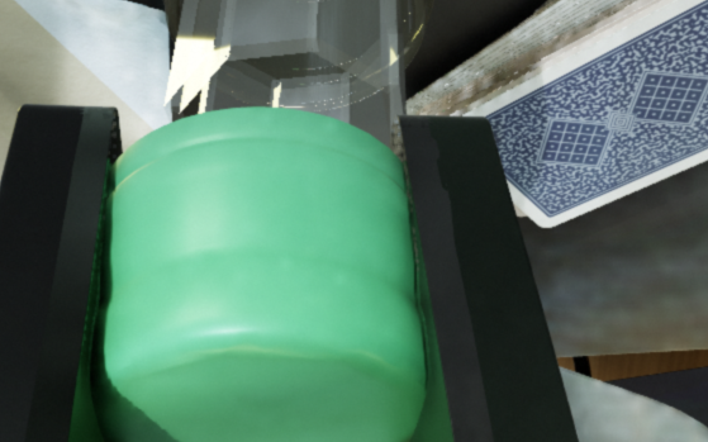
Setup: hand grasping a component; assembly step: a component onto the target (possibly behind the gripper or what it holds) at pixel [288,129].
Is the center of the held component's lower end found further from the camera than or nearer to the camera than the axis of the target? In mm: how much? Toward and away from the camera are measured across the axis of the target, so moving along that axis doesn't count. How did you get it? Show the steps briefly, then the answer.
Leading end at x=259, y=206, target at x=288, y=129
Gap along the axis ≈ 5.4 mm
Pushed straight on, it lands at x=263, y=156
Its miss has a component of 28.7 px further from the camera
Scale that way ≈ 8.1 px/mm
Offset = 28.7 / 8.1 = 3.5 mm
So: Further, 3.5 mm
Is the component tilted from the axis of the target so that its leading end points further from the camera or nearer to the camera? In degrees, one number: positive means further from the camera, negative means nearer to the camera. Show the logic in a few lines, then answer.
Leading end at x=259, y=206
10 mm back along its center line: x=259, y=315
If it were straight, that would be at x=249, y=310
The difference has a component of 4.2 px further from the camera
At about 7.18 px/mm, that's 4.2 / 7.18 = 0.6 mm
Its tail end leans asin(0.6 / 10) = 3° that way, so its leading end points nearer to the camera
So: -3
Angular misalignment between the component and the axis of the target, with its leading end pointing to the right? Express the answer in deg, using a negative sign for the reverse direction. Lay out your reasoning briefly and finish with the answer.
Leading end at x=259, y=206
10 mm back along its center line: x=259, y=315
If it were straight, that would be at x=249, y=310
The difference has a component of 9.5 px to the right
At about 13.37 px/mm, that's 9.5 / 13.37 = 0.7 mm
Its tail end leans asin(0.7 / 10) = 4° that way, so its leading end points to the left
So: -4
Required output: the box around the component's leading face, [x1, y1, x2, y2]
[102, 103, 414, 285]
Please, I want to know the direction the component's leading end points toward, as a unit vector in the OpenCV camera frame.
[-0.02, -0.81, 0.59]
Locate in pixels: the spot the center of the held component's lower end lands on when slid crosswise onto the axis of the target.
x=284, y=180
